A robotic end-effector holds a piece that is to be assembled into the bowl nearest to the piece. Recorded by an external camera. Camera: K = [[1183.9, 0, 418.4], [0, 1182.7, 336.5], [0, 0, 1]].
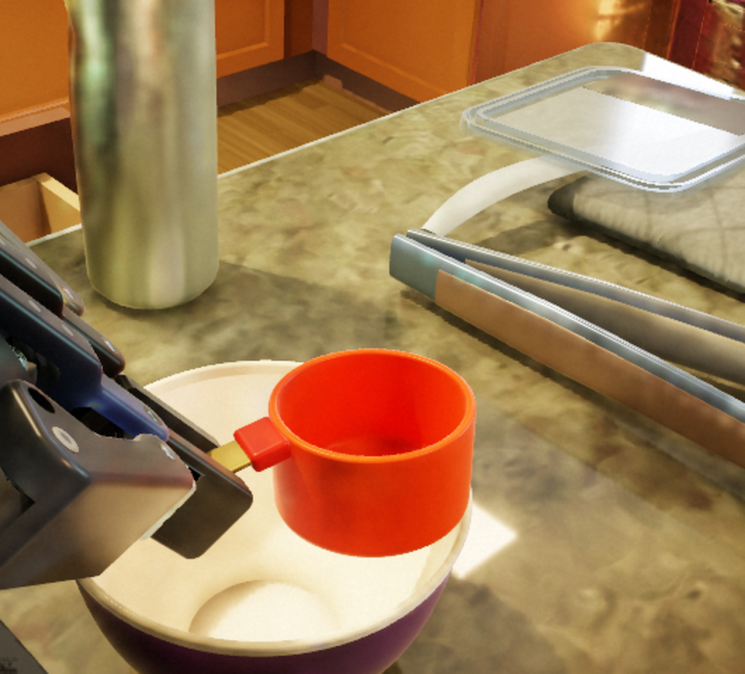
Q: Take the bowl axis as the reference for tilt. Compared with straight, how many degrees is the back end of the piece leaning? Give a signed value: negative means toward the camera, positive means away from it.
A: +6°
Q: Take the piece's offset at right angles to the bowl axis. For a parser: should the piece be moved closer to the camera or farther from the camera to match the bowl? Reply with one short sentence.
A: It should be moved farther from the camera.
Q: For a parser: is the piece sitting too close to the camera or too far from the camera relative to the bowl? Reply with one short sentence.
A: It is too close to the camera.
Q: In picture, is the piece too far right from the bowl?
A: Yes
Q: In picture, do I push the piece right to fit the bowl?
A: No
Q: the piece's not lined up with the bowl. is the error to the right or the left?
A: to the right
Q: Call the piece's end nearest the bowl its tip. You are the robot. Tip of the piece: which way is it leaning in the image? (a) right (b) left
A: a
